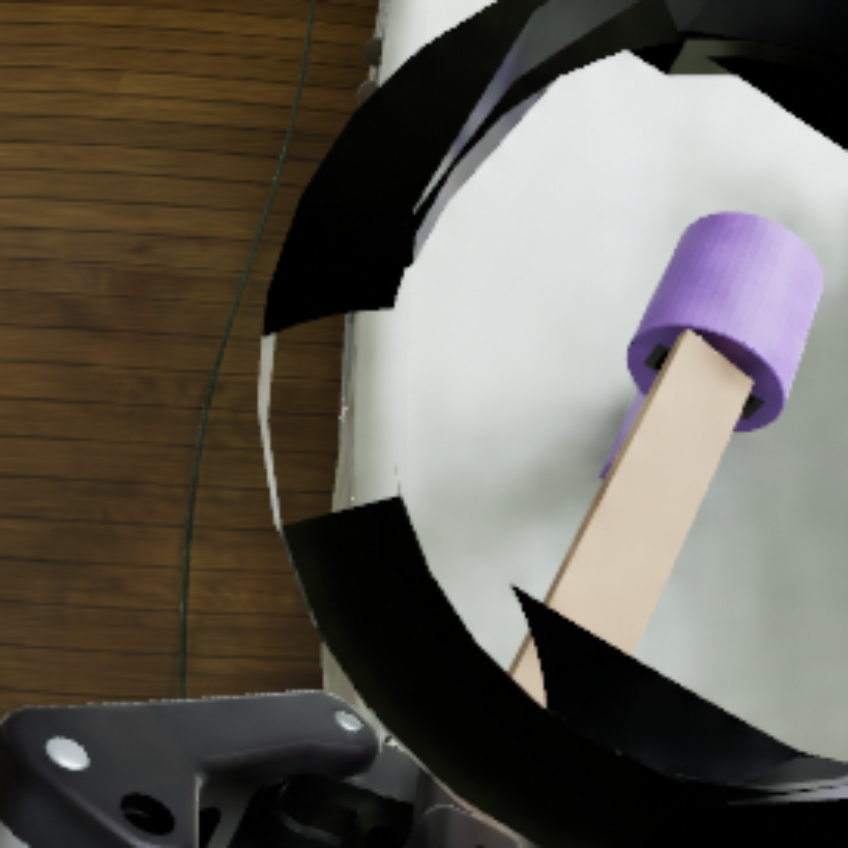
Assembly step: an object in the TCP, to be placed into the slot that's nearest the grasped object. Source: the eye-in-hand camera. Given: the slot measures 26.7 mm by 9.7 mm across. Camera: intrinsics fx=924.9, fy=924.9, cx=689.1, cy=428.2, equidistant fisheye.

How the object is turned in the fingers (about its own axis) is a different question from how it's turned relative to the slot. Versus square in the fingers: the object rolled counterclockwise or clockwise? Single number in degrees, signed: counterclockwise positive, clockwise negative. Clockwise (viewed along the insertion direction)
-11
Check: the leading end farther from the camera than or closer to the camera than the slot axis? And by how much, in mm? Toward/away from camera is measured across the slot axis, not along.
14.3 mm closer
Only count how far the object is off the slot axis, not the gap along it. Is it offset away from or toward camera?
Toward
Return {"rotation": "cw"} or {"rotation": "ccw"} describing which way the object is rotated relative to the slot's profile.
{"rotation": "cw"}
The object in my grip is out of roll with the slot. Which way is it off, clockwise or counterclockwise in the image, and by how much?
Clockwise, by 12°.
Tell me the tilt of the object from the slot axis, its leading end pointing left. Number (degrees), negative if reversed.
-3
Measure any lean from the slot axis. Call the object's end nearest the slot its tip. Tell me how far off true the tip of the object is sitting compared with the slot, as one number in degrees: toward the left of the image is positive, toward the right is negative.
-3°
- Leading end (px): (716, 358)
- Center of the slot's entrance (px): (703, 382)
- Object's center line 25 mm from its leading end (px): (679, 436)
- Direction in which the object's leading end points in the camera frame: [0.36, -0.77, 0.53]
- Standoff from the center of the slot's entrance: 1.9 mm
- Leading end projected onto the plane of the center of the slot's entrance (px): (718, 353)
